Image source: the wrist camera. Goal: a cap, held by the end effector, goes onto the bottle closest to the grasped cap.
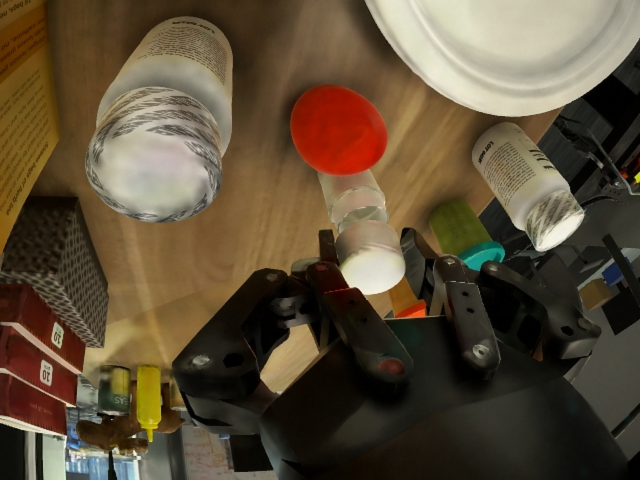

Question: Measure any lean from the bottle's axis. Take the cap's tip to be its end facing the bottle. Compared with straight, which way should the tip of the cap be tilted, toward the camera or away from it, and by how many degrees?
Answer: Toward the camera, 12°
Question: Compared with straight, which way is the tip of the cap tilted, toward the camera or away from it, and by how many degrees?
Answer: Away from the camera, 12°
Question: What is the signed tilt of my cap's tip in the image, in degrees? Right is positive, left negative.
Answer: 5°
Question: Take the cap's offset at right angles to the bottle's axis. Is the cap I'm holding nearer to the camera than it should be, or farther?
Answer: It's nearer than it should be.
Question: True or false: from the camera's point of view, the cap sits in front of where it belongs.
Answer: True
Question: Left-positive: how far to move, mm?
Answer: -2.1 mm
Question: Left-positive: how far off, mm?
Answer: 2.1 mm
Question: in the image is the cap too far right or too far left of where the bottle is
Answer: too far left
